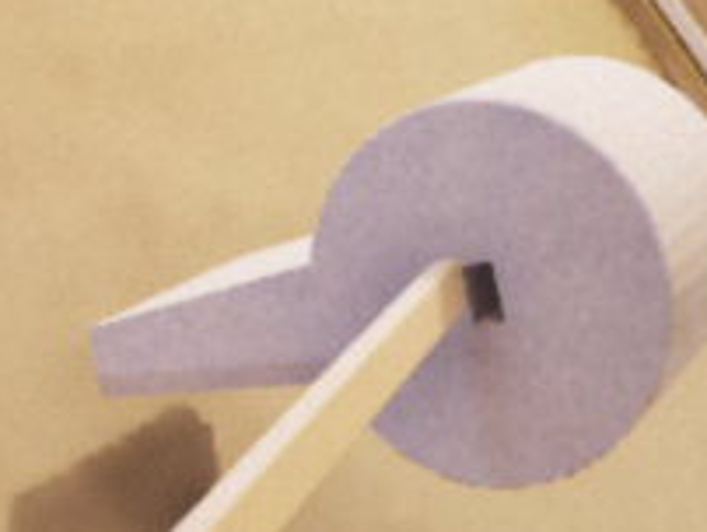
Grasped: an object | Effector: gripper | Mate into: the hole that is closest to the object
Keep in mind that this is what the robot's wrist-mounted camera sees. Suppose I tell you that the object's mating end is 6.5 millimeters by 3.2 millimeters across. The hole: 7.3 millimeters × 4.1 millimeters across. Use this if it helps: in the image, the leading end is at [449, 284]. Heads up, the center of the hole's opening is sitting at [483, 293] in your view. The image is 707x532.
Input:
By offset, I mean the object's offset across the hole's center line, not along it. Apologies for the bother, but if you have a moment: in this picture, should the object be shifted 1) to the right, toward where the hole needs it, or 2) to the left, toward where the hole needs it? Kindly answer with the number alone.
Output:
1
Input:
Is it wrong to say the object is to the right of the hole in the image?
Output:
Yes
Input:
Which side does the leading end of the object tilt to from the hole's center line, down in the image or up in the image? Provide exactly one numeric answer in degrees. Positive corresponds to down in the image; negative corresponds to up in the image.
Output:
-2
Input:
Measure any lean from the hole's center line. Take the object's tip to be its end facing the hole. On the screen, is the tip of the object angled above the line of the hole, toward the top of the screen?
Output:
Yes
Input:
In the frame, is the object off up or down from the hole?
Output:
up
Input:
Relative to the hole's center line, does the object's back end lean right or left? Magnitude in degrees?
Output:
Right, 9°
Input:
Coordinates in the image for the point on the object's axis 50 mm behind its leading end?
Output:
[298, 463]
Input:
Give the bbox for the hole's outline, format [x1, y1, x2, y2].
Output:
[460, 260, 505, 326]
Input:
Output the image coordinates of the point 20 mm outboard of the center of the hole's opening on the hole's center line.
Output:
[409, 344]
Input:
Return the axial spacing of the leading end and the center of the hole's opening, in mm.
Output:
4.6 mm
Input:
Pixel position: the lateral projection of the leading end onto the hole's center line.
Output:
[467, 304]
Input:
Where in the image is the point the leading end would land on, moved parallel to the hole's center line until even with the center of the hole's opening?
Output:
[465, 274]
